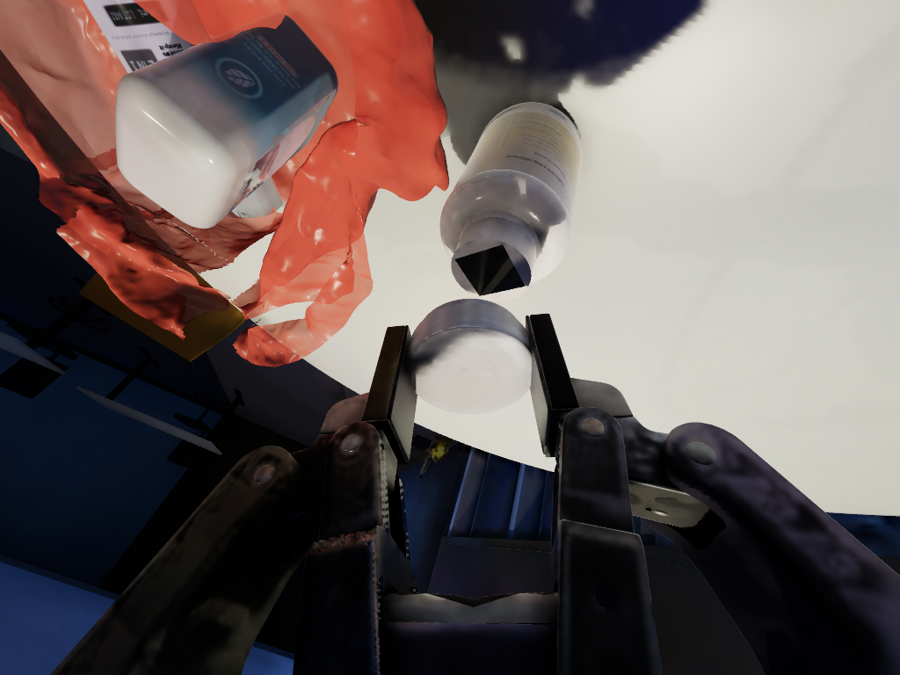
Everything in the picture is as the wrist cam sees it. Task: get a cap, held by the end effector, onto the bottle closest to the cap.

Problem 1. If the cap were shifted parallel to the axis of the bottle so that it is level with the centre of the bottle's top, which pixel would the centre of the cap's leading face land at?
(490, 277)

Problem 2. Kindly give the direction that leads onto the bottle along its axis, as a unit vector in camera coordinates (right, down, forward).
[0.29, -0.78, 0.56]

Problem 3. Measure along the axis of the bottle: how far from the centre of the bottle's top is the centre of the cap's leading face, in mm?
33 mm

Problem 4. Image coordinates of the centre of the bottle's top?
(489, 272)

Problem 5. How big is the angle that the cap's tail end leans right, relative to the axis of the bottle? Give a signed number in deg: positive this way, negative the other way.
12.0

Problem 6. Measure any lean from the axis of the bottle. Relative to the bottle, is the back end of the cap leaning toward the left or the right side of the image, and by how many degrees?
Toward the right side, 12.0 degrees

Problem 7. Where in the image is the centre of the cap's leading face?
(469, 342)

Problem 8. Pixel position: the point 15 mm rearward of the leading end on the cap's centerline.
(469, 374)

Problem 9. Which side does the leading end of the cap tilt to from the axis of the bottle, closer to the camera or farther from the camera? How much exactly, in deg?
Farther, 15.7°

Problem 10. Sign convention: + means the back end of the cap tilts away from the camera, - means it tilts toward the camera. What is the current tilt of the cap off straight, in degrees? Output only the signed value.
-15.7

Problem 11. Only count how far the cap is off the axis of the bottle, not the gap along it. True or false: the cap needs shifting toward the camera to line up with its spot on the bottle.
True

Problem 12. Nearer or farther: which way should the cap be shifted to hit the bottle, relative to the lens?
Nearer
